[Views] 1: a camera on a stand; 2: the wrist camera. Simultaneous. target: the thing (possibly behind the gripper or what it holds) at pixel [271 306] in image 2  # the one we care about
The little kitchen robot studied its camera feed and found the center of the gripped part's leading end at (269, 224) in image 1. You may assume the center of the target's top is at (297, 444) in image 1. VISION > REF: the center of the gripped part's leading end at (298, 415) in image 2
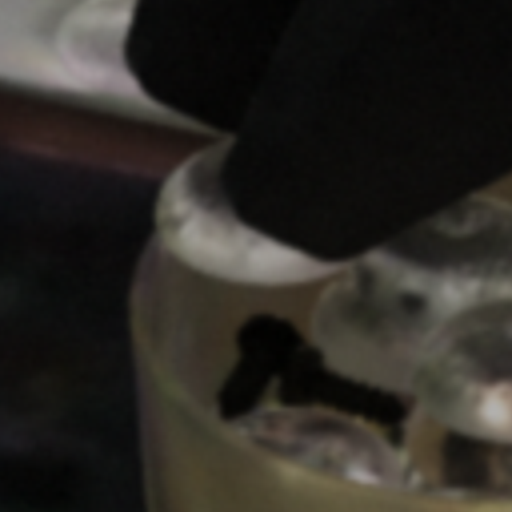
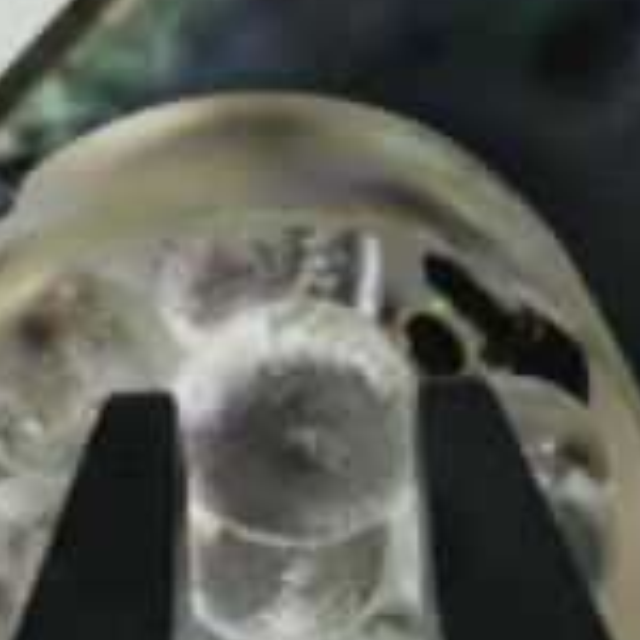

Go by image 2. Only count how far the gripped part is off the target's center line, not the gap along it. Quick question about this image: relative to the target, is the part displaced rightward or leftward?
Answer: It's displaced rightward.
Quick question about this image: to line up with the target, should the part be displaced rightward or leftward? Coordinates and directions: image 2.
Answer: It should be displaced leftward.
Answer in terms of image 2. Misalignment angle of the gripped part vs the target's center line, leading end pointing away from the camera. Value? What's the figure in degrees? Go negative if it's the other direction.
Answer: 1
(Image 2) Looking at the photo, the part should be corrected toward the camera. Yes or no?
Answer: No
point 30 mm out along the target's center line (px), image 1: (301, 73)
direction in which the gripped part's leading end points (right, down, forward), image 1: [0.00, 0.84, 0.54]
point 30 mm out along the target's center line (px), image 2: (290, 558)
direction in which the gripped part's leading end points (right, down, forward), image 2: [-0.04, -0.28, 0.96]
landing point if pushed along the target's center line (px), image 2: (285, 279)
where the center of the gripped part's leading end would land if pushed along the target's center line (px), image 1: (267, 442)
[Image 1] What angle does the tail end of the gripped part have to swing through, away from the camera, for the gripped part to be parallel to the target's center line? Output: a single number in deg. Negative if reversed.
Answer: 1
